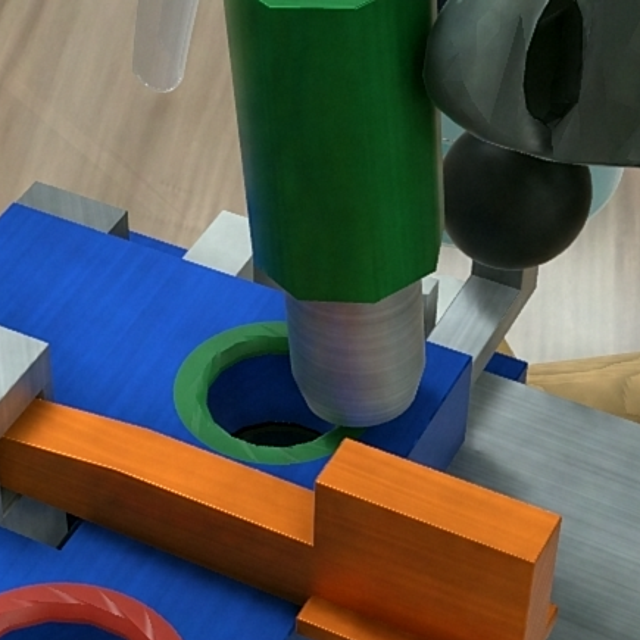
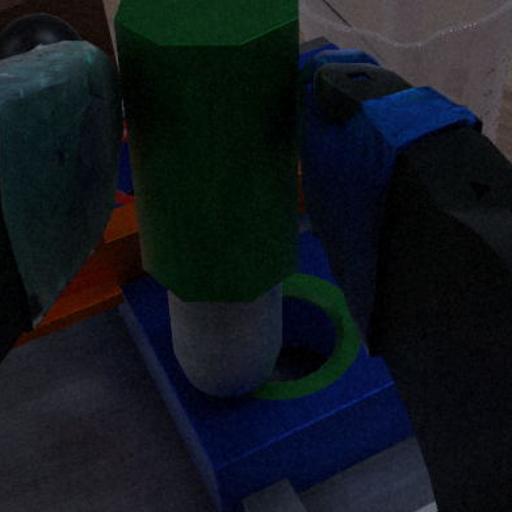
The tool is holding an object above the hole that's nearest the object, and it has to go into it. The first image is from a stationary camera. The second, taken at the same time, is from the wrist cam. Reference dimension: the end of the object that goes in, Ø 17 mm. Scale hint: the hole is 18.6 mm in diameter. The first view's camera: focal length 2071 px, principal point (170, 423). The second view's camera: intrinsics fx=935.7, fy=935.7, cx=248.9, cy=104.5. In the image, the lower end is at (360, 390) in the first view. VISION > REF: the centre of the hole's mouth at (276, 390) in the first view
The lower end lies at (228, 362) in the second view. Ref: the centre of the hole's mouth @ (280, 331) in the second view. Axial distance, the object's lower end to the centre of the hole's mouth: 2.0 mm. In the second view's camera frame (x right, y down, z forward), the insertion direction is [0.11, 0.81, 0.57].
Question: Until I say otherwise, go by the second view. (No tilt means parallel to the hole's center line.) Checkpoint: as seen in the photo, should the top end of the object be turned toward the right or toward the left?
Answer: left
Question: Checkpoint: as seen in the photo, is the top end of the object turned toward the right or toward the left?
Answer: right
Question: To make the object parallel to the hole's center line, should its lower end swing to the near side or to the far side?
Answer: Far side
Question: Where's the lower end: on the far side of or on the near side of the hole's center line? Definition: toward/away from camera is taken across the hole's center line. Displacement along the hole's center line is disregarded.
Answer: Near side
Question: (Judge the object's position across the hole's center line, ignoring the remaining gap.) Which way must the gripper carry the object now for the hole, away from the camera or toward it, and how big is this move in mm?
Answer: Away from the camera, 6.2 mm.
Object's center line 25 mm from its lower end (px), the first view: (348, 236)
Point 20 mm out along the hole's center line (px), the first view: (277, 273)
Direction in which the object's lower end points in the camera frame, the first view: [0.12, 0.73, 0.67]
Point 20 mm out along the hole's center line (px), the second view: (269, 243)
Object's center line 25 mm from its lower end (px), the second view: (222, 241)
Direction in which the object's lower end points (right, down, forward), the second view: [0.03, 0.84, 0.54]
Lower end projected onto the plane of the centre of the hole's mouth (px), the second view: (230, 370)
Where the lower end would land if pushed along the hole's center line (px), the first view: (359, 402)
